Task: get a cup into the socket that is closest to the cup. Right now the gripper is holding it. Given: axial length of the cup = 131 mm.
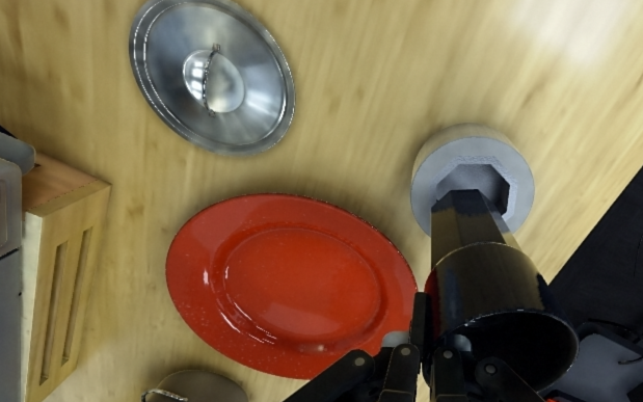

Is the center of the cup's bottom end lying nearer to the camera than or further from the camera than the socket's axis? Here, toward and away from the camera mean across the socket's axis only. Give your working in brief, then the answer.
Leading end at (462, 217), socket at (472, 198)
Gap along the axis ≈ 16.7 mm
Pushed straight in, it lands at (460, 207)
Its miss has a component of 6.3 px further from the camera
Scale that way ≈ 1.07 px/mm
Offset = 6.3 / 1.07 = 5.9 mm
=> Further
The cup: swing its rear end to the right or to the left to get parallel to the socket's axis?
Left
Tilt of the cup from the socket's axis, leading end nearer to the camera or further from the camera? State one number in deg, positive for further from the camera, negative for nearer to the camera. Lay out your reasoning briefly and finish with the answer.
Leading end at (462, 217)
50 mm back along its center line: (473, 257)
If it were straight, that would be at (468, 252)
The difference has a component of 5.9 px further from the camera
At about 1.21 px/mm, that's 5.9 / 1.21 = 4.9 mm
Its rear end leans asin(4.9 / 50) = 6° that way, so its leading end points nearer to the camera
=> -6
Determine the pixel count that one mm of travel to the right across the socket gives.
1.2
